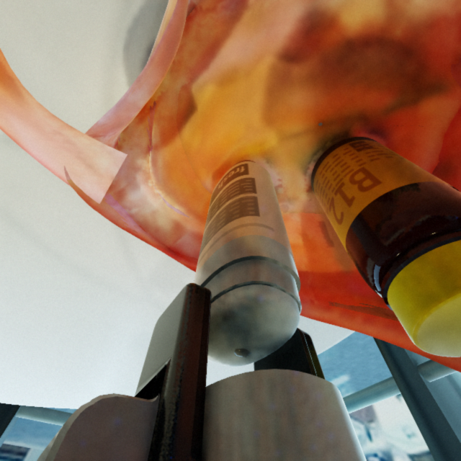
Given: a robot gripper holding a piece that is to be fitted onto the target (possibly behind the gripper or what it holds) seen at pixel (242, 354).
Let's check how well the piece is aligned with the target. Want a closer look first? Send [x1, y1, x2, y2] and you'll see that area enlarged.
[170, 181, 450, 461]
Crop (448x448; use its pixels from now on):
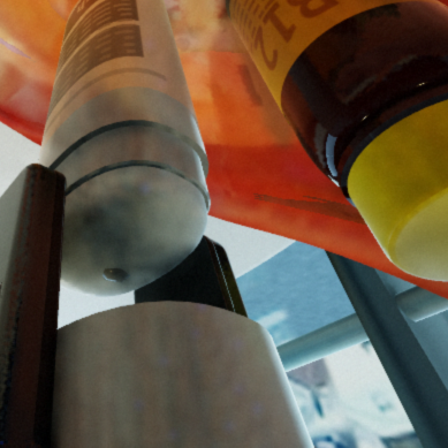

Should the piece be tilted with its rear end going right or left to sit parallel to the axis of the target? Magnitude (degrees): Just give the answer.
left, 4°

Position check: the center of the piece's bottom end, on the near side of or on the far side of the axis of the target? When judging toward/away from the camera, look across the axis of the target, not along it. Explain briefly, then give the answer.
Leading end at [117, 382], target at [116, 278]
Gap along the axis ≈ 16.7 mm
Pushed straight on, it lands at [115, 262]
Its miss has a component of 15.8 px to the near side
Scale that way ≈ 2.95 px/mm
Offset = 15.8 / 2.95 = 5.4 mm
Final answer: near side

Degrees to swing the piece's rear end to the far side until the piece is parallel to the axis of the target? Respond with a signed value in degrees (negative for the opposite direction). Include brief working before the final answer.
If it were straight, the piece would be seen about 74° from end-on
It's seen about 72° from end-on
Its rear end leans 74 - 72 = 2° to the near side, so its leading end points to the far side
Final answer: 2

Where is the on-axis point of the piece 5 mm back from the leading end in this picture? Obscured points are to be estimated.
[121, 431]

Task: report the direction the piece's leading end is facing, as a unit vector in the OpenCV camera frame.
[-0.04, -0.55, 0.84]

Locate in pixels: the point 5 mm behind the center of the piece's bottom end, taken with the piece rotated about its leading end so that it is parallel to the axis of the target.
[118, 432]
